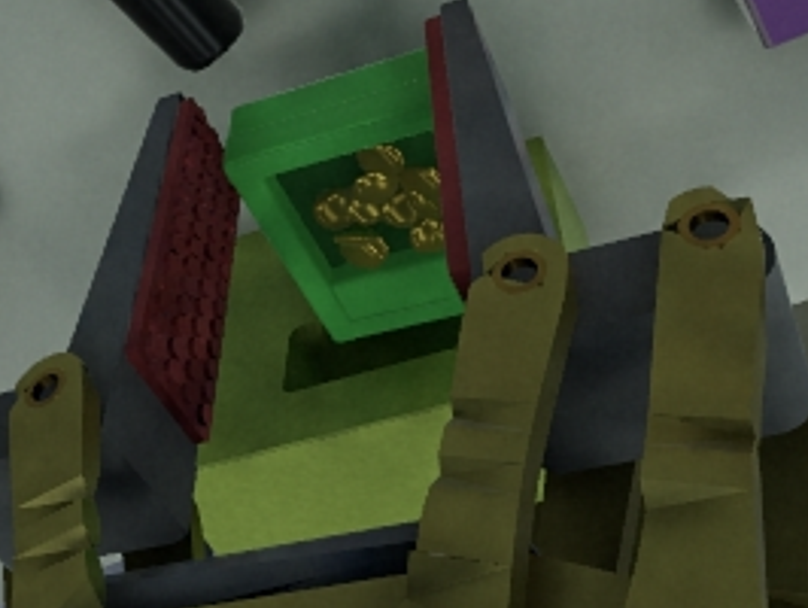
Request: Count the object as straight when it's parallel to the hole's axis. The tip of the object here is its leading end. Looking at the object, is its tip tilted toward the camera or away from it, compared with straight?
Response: away
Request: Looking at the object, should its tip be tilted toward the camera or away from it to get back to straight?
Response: toward
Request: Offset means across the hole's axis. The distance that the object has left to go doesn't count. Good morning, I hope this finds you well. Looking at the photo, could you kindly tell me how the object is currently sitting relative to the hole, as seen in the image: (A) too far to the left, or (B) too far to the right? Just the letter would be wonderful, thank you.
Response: B
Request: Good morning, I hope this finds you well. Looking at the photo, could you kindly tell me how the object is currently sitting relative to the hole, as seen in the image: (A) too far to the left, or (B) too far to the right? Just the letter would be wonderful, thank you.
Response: B
